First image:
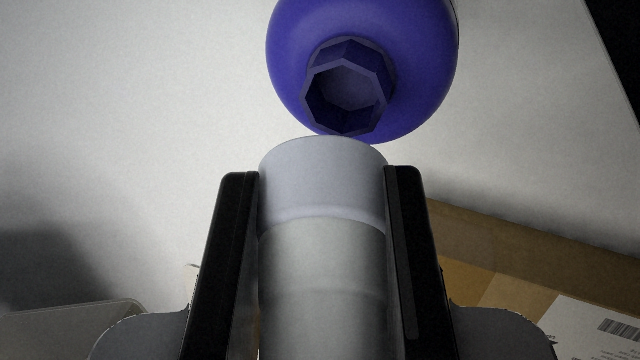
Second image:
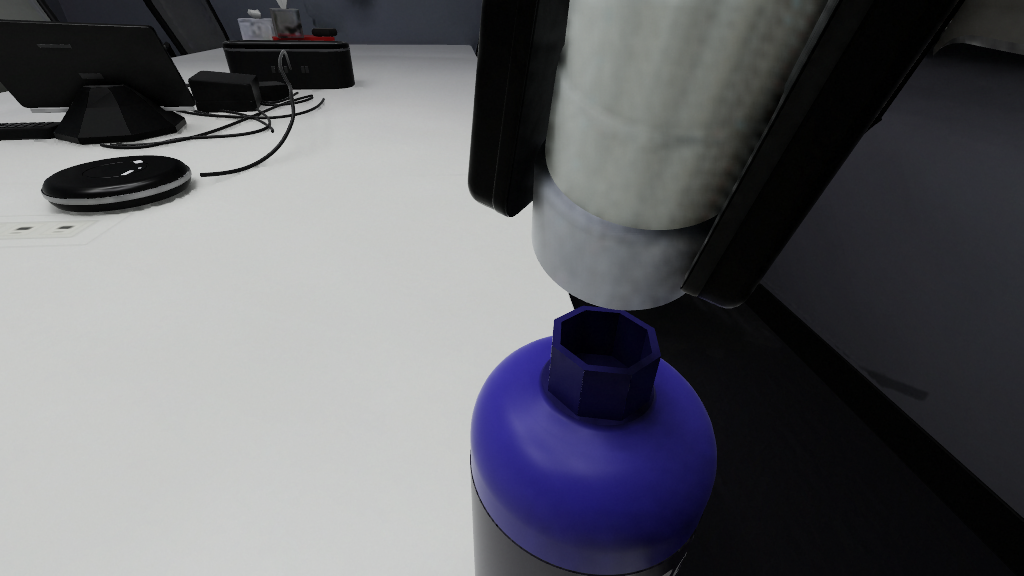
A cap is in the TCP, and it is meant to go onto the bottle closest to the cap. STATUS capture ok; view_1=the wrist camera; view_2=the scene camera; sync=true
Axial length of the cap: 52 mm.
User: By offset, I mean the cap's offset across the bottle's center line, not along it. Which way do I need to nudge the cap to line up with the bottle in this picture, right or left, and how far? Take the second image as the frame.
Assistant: Right, 1 mm

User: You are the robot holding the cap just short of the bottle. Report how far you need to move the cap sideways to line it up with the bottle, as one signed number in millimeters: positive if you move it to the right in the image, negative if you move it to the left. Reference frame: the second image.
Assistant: +1 mm

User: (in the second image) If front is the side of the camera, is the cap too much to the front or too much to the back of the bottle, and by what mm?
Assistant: Too much to the front, 4 mm.

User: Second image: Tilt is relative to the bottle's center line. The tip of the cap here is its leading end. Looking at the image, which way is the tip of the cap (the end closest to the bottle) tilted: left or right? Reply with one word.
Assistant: left

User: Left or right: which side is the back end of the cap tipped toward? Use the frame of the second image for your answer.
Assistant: Right

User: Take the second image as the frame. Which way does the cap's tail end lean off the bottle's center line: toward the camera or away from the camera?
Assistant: Toward

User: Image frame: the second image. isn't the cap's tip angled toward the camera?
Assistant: no
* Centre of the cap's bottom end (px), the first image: (323, 172)
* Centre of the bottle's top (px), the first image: (342, 101)
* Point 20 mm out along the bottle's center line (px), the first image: (323, 151)
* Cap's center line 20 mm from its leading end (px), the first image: (323, 272)
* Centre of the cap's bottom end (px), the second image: (617, 238)
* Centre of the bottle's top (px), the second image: (604, 337)
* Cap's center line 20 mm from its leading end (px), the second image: (652, 120)
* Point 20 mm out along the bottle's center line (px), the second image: (622, 235)
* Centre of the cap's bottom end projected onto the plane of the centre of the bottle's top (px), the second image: (598, 350)
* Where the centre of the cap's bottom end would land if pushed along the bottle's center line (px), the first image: (343, 117)
